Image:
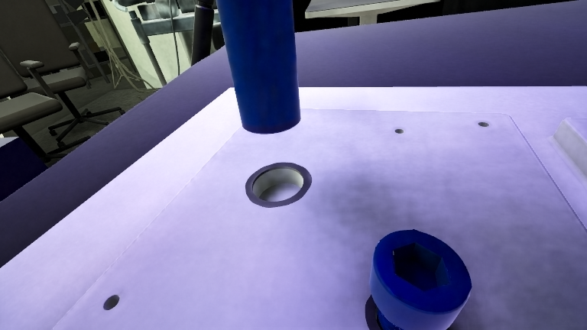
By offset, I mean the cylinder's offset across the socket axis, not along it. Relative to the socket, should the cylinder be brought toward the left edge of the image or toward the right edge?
It should be brought toward the left edge.
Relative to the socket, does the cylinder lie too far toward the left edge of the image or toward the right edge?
It lies too far toward the right edge.
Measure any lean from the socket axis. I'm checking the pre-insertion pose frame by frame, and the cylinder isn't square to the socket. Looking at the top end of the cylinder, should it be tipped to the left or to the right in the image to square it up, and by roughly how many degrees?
To the left, about 3°
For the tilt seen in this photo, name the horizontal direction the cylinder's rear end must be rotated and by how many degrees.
Left, 3°
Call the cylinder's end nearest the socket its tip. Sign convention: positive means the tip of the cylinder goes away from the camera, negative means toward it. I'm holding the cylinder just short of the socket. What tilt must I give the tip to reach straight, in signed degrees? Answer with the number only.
5
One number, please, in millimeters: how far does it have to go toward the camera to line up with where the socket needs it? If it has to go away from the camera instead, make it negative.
-1 mm
